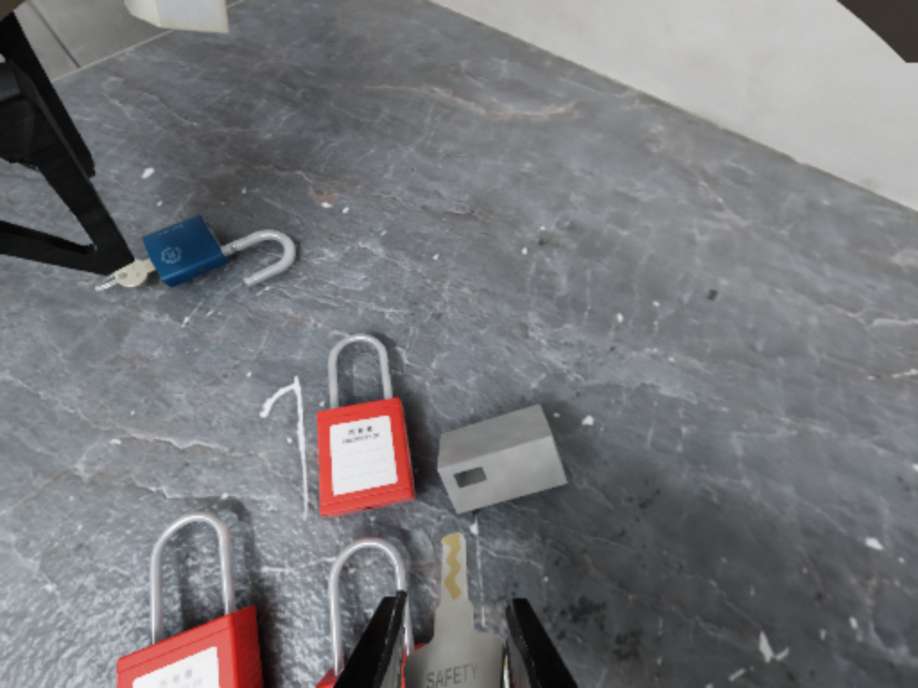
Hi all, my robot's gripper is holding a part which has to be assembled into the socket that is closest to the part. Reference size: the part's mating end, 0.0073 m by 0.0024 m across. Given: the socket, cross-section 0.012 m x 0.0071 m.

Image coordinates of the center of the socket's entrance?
(470, 477)
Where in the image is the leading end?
(453, 535)
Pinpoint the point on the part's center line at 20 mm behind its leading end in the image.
(453, 596)
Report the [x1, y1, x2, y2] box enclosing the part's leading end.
[441, 530, 464, 541]
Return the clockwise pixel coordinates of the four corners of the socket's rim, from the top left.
(453, 474), (481, 465), (487, 480), (459, 488)
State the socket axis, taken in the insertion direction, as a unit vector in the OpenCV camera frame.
[0.01, -0.31, 0.95]
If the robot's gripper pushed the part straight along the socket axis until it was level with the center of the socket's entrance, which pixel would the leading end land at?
(455, 473)
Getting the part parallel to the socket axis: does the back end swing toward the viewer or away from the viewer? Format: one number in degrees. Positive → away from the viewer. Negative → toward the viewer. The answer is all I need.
0
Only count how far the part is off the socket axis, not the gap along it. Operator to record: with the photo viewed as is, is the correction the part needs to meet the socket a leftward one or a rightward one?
Rightward
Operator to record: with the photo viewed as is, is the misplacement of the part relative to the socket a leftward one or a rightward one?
Leftward
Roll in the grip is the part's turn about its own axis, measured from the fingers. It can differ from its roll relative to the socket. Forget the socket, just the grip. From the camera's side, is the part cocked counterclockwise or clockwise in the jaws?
counterclockwise
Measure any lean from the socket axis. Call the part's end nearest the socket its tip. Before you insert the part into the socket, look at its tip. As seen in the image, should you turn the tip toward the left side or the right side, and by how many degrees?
The right side, 2 degrees
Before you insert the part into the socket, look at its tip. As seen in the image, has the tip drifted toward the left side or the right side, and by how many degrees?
The left side, 2 degrees
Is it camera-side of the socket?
Yes.
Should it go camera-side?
No.
